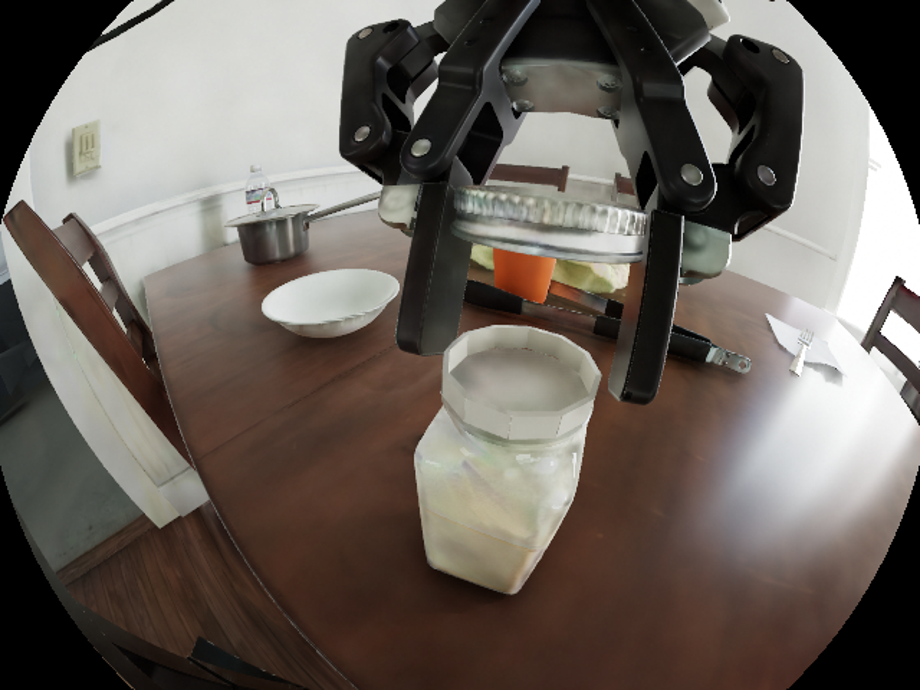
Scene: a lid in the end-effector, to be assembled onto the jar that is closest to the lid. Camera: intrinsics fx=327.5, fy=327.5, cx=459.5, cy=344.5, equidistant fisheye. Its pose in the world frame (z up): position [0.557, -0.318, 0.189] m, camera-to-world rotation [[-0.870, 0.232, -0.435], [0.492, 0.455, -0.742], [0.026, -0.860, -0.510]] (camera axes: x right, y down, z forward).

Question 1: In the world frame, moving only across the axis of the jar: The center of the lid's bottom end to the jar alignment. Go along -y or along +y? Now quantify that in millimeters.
5.3 mm +y
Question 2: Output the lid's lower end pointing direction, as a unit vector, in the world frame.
[0.01, 0.00, -1.00]
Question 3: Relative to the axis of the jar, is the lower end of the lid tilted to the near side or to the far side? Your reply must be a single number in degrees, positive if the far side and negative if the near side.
-0.6
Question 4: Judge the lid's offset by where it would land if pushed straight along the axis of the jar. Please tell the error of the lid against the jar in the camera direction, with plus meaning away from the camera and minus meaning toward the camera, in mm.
+9.4 mm
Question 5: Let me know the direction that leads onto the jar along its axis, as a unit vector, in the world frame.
[0.00, 0.00, -1.00]
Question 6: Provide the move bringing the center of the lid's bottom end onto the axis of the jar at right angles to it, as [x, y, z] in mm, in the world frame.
[8.1, 5.3, 0.0]
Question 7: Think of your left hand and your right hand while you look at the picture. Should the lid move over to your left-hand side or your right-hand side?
It should move over to the left-hand side.
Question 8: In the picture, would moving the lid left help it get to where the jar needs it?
Yes
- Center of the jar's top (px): (522, 361)
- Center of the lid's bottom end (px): (548, 236)
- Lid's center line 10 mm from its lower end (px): (553, 193)
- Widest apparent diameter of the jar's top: 160 px
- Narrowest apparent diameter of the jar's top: 89 px
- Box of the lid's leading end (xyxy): [450, 220, 644, 266]
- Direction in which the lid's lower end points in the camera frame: [-0.04, 0.86, 0.50]
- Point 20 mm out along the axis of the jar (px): (533, 281)
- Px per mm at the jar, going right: 4.2
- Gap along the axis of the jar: 28.1 mm
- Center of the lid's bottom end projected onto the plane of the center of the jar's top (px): (534, 343)
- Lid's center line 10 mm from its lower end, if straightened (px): (552, 193)
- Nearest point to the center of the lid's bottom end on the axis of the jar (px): (538, 244)
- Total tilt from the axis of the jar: 0.9 deg
